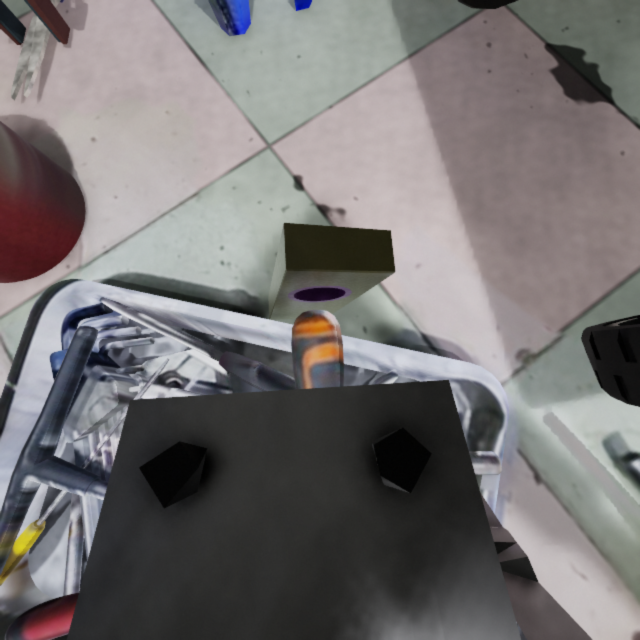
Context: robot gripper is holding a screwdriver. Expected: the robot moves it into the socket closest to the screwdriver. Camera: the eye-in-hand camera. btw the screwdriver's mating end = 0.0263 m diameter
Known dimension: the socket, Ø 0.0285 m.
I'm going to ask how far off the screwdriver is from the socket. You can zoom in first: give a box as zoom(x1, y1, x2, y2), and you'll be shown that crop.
zoom(240, 240, 380, 380)
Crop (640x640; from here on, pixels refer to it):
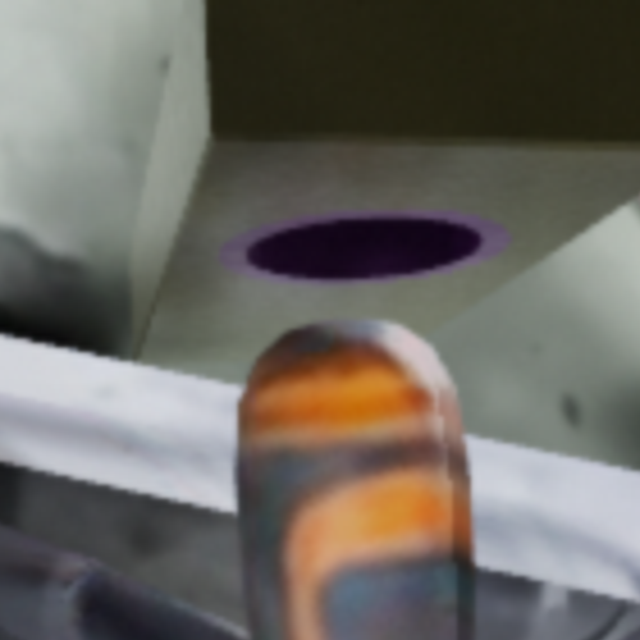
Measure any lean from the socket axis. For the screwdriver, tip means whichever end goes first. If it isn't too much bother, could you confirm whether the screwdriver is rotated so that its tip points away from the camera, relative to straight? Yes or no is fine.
No
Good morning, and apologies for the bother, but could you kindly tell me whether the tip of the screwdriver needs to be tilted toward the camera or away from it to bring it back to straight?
Away
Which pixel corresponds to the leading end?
(342, 320)
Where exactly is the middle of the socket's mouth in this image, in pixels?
(364, 251)
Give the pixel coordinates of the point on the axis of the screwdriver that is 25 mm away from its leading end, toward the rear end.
(356, 529)
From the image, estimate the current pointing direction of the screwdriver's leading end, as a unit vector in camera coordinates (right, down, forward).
[-0.06, -1.00, 0.04]
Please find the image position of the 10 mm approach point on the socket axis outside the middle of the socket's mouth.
(369, 332)
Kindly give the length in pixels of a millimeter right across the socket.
8.3
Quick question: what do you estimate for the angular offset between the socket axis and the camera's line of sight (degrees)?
75.4°
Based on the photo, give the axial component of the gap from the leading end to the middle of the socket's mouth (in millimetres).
8.3 mm
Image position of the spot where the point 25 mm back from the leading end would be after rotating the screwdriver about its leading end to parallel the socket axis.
(355, 530)
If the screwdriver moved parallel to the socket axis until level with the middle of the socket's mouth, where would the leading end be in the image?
(338, 253)
